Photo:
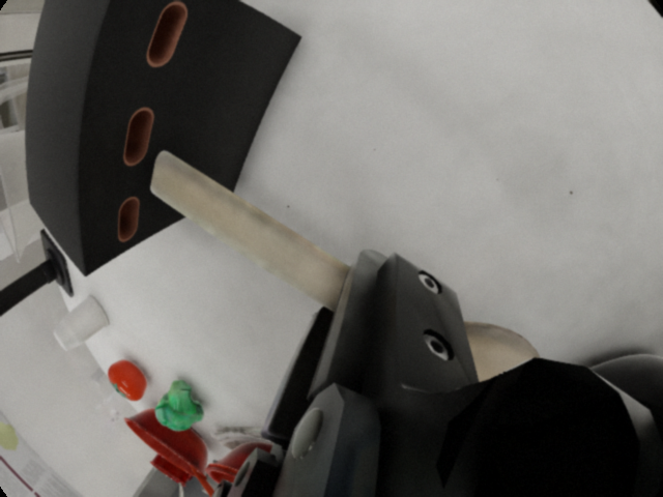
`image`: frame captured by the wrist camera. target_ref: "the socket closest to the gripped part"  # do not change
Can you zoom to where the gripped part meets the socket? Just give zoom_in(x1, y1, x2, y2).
zoom_in(50, 30, 300, 280)
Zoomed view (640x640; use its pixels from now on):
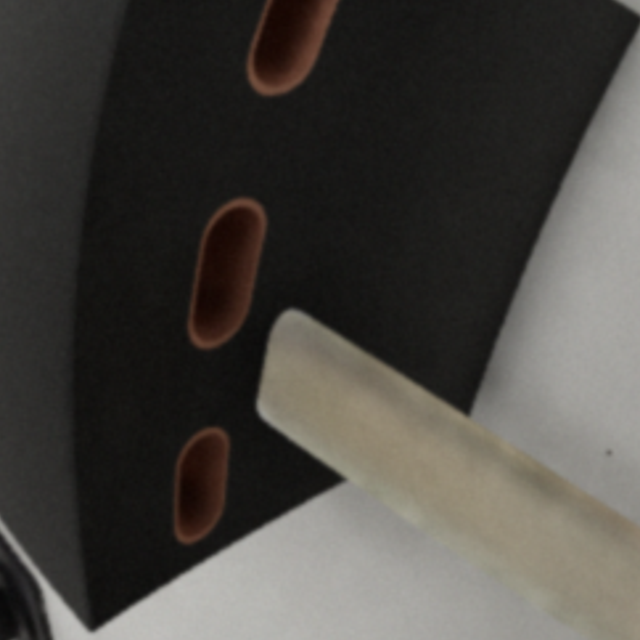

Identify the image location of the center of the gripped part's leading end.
[274, 361]

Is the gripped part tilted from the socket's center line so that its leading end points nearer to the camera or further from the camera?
nearer

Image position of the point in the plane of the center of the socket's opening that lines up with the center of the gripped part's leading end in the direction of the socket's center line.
[230, 330]

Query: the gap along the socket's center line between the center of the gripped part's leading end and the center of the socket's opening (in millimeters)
8 mm

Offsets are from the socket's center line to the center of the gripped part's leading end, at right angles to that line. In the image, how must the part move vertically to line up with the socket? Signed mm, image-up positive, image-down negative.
+4 mm

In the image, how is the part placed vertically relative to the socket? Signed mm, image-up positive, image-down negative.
-4 mm

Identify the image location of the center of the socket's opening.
[226, 275]

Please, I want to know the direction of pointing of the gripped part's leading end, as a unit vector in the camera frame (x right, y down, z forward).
[-0.85, -0.53, -0.05]

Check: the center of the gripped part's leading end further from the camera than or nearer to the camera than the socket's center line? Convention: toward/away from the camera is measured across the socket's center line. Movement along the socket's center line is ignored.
further

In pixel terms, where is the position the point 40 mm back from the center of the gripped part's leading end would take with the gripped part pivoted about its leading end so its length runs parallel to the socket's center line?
[580, 570]

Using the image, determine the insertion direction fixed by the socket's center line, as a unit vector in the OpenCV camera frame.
[-0.85, -0.53, 0.00]

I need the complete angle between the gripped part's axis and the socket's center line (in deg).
3°
